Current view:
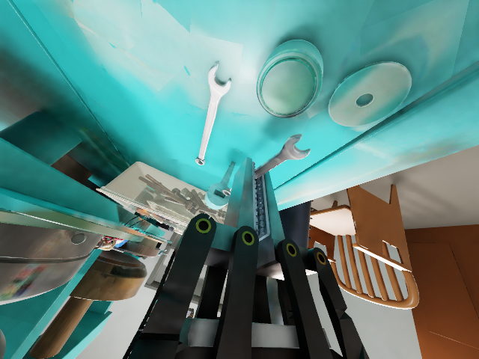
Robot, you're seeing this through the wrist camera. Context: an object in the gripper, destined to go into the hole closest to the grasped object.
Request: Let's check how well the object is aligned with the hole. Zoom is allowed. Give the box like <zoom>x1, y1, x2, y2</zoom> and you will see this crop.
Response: <zoom>160, 140, 260, 240</zoom>
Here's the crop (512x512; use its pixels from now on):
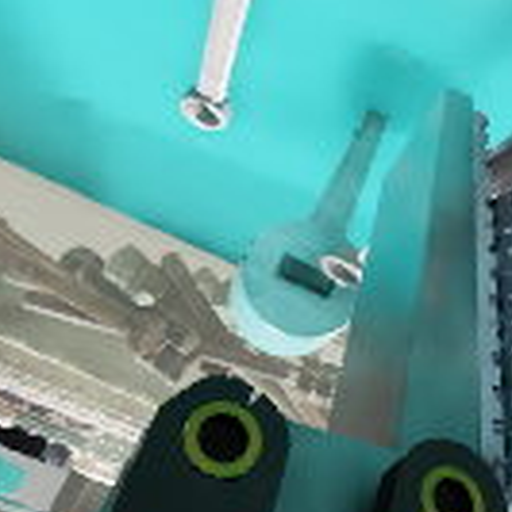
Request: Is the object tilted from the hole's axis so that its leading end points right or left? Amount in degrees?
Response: 4.0° left
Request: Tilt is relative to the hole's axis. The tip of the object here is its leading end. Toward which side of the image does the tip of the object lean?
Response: Left
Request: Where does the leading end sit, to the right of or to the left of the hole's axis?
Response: Right
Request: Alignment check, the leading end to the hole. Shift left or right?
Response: Left
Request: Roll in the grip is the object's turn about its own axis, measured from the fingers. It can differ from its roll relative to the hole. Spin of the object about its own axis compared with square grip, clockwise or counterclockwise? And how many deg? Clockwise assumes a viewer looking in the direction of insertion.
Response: 18.1° clockwise
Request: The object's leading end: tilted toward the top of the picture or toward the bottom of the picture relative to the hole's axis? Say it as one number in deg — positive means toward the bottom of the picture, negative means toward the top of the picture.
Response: -3.4
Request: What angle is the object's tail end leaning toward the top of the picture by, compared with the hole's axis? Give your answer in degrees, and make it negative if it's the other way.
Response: -3.4
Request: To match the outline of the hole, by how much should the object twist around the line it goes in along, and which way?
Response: Anticlockwise, 10.7°.
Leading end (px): (337, 272)
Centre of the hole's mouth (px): (306, 276)
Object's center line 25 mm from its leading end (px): (379, 243)
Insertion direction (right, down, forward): [-0.35, 0.38, 0.86]
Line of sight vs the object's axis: 23.6°
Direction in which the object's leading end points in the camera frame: [-0.41, 0.32, 0.85]
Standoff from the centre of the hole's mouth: 1.3 mm
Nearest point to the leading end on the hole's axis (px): (307, 274)
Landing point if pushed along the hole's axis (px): (336, 273)
